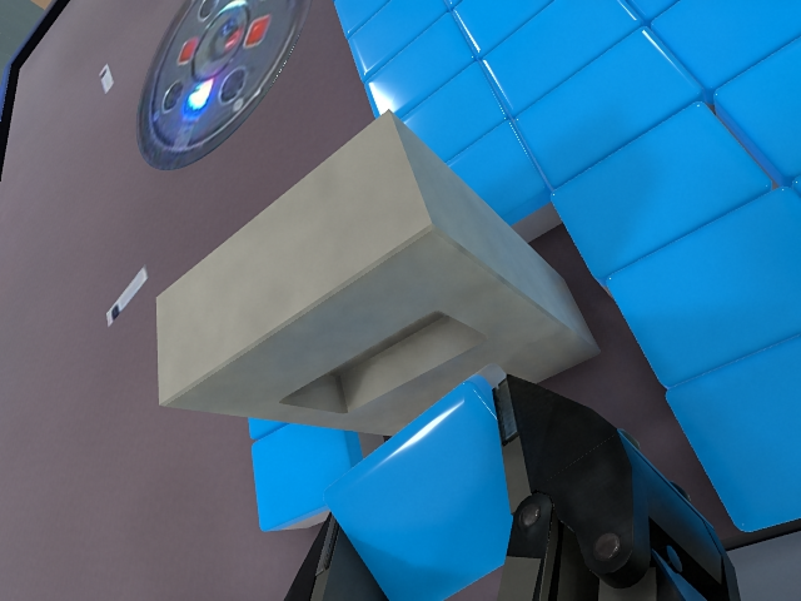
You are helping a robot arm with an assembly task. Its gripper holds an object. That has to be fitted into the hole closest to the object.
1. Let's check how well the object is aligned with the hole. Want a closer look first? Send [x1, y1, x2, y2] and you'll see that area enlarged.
[260, 211, 650, 601]
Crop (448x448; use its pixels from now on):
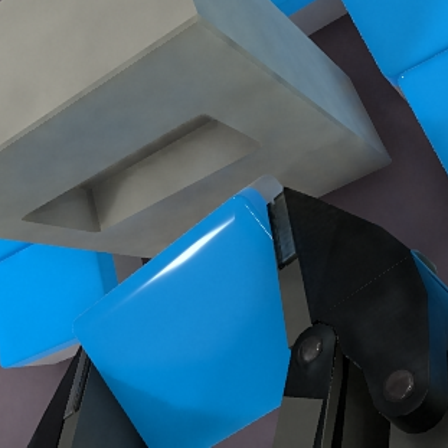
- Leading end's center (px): [170, 245]
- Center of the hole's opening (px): [141, 182]
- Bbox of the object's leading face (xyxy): [66, 170, 269, 325]
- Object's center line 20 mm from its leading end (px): [225, 321]
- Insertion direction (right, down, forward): [-0.26, -0.83, 0.49]
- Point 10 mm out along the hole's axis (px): [152, 222]
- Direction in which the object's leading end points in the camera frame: [-0.60, -0.78, 0.21]
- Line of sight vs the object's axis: 89.2°

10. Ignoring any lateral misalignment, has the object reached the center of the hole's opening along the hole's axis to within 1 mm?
No
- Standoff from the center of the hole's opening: 15.2 mm
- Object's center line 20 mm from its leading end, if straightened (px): [196, 336]
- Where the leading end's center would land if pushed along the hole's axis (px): [154, 185]

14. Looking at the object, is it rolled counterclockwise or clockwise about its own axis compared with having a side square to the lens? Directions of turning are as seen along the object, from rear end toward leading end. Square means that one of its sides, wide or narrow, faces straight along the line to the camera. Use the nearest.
Counterclockwise

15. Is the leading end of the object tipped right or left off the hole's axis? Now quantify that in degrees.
21.0° left

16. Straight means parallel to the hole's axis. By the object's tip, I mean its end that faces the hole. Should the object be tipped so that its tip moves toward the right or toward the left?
Its tip should move toward the right.

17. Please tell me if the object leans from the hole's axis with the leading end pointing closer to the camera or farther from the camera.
Closer

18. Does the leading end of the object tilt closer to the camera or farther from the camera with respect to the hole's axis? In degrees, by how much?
14.9° closer

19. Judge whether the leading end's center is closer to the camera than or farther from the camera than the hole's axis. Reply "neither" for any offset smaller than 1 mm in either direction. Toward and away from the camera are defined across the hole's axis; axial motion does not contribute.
Farther

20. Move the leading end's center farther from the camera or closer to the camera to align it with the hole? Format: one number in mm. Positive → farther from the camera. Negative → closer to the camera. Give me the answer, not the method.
-3.6

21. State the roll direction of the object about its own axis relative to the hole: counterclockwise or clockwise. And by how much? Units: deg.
0.2° clockwise
